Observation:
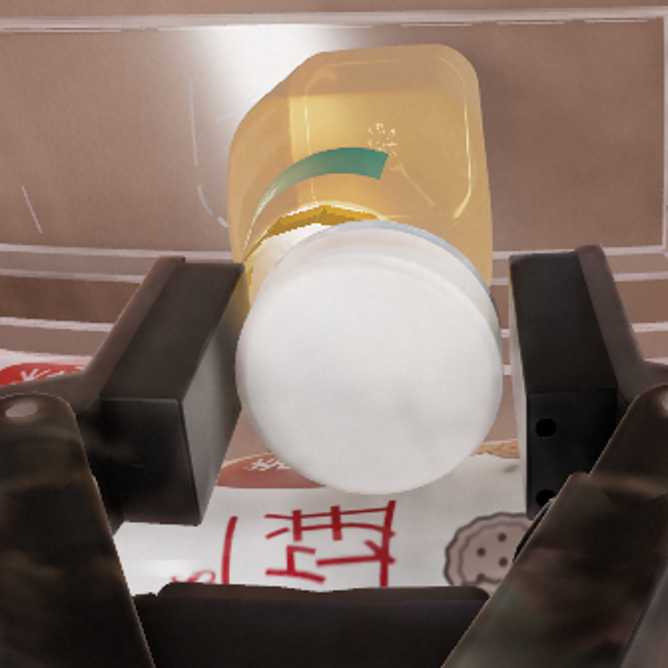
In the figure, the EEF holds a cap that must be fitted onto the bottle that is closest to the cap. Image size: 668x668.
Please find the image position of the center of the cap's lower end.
(375, 338)
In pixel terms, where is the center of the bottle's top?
(324, 320)
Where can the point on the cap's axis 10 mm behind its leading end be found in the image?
(370, 363)
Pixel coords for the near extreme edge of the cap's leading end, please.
(408, 223)
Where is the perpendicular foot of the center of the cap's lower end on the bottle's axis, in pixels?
(318, 338)
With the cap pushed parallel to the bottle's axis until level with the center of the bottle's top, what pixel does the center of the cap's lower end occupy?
(379, 319)
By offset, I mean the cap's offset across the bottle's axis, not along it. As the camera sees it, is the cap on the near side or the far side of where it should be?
the near side
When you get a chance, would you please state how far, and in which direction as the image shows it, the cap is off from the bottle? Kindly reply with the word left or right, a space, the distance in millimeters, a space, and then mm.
right 8.5 mm
